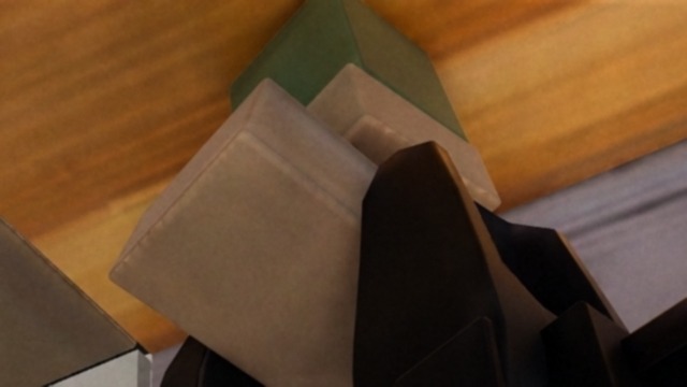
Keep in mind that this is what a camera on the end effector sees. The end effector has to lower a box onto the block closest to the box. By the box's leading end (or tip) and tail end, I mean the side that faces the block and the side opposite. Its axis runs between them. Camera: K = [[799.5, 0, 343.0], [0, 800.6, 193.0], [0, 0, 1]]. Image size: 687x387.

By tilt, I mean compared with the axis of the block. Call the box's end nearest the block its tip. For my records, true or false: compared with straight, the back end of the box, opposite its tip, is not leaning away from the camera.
True
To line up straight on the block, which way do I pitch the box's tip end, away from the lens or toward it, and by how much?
Toward the lens, 13°
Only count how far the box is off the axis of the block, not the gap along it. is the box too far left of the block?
yes
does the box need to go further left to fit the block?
no
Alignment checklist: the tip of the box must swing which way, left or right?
left
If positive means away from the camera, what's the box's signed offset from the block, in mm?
-2.0 mm
